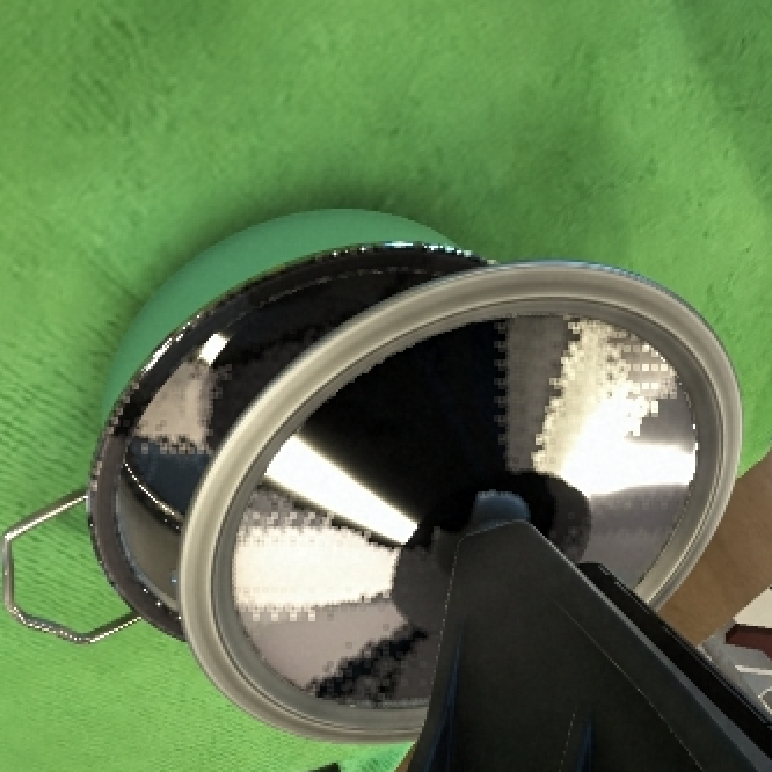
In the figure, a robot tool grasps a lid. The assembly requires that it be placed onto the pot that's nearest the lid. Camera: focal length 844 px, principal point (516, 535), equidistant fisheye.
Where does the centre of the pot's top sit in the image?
(354, 487)
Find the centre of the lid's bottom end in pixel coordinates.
(483, 540)
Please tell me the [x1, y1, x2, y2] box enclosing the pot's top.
[86, 247, 584, 659]
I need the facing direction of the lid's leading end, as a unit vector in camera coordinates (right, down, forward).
[-0.43, -0.64, 0.64]
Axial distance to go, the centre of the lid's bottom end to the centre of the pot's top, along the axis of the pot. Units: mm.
30.1 mm
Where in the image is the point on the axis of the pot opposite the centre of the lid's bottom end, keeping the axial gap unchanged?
(415, 604)
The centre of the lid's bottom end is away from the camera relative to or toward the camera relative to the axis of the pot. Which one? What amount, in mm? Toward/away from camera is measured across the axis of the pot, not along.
Toward, 6.1 mm
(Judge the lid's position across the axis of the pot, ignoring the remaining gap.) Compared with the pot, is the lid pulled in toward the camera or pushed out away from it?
Pulled in
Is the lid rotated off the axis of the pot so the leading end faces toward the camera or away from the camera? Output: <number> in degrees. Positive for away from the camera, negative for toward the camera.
5.2
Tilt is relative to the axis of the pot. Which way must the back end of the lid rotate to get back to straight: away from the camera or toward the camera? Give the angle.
Away from the camera, 5.2°
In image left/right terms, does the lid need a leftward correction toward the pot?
Yes
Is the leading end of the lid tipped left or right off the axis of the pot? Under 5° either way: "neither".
neither
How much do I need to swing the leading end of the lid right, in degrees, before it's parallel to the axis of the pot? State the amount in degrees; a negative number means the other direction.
-0.4
